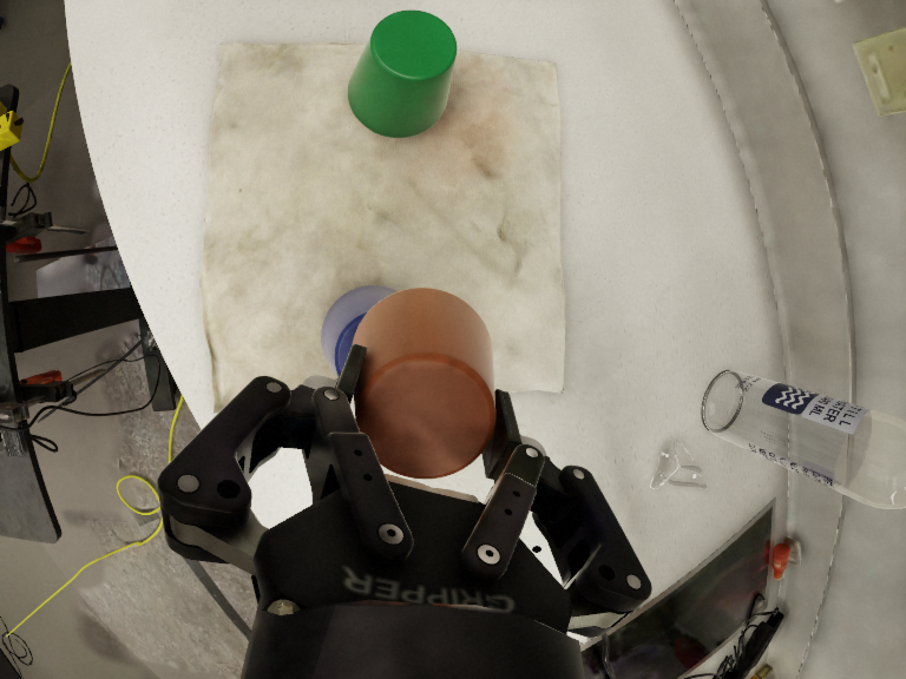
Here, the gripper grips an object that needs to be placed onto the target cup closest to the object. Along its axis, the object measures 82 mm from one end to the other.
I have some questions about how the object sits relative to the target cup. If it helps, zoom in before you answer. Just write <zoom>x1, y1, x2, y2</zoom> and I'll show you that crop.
<zoom>240, 220, 550, 530</zoom>
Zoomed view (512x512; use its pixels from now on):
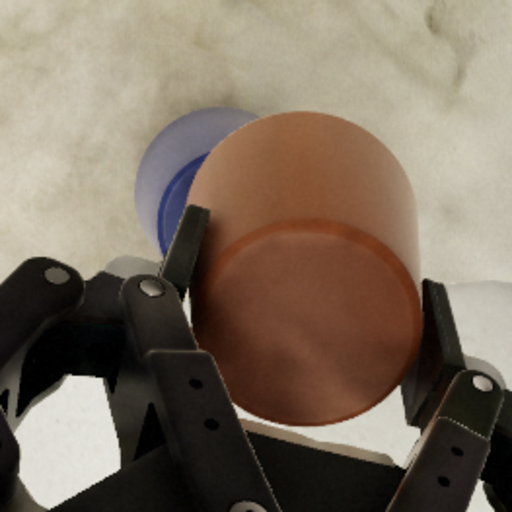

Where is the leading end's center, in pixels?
(301, 225)

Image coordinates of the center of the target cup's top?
(234, 226)

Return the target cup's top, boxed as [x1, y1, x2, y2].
[158, 150, 309, 300]

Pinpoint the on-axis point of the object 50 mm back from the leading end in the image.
(304, 281)

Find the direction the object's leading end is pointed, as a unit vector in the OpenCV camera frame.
[-0.09, -0.26, 0.96]

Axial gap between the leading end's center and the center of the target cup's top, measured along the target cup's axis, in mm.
Hard to tell when looking along the axis: roughly 4 to 30 mm. A look from the side would help.

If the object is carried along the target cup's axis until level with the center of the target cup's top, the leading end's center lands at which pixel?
(296, 221)

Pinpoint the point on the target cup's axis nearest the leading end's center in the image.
(237, 231)

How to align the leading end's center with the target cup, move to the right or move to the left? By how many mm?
left, 22 mm

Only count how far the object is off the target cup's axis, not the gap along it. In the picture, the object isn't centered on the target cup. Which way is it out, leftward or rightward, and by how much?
Rightward, 22 mm

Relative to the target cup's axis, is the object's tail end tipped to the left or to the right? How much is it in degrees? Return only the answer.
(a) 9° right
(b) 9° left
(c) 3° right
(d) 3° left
b

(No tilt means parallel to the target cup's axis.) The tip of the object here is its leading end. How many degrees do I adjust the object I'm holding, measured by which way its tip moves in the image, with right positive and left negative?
-9°

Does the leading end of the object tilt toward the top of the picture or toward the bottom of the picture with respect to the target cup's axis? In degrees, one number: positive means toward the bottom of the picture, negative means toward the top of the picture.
-6

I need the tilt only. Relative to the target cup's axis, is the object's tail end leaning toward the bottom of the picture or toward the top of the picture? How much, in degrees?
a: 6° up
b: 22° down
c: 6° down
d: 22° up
c
